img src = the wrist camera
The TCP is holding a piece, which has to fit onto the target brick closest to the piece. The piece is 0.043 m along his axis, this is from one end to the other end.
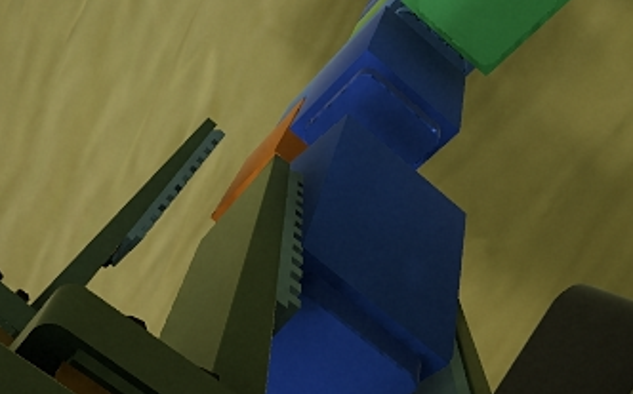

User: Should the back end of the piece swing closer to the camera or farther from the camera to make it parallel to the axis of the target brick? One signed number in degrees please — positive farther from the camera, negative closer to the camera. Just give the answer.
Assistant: -8
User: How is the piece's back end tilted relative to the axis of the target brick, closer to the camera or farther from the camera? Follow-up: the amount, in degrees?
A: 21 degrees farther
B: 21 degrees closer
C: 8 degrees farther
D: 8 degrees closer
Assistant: C
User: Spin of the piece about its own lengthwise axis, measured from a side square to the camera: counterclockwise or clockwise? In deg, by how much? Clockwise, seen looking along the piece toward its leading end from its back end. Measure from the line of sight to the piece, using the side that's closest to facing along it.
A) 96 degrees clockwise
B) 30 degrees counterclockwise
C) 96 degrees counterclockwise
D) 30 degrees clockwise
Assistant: D
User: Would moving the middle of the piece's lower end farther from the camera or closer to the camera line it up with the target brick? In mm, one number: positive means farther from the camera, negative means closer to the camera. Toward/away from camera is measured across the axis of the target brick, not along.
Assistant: 6
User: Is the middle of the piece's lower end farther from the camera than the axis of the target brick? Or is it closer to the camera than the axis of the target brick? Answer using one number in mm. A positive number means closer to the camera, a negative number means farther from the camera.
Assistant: 6
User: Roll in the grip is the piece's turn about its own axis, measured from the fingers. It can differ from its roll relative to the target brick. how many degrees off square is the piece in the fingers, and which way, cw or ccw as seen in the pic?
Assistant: 2° cw
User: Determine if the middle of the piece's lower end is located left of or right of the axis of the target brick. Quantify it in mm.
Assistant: right, 2 mm
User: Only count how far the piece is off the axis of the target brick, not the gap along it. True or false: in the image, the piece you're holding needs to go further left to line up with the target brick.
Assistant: True
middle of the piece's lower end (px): (355, 204)
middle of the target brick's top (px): (369, 138)
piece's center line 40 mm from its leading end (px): (313, 356)
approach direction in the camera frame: [0.25, -0.38, 0.89]
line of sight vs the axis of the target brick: 27 degrees
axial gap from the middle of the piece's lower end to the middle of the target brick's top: 41 mm
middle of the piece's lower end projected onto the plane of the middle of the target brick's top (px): (382, 121)
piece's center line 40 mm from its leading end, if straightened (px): (314, 329)
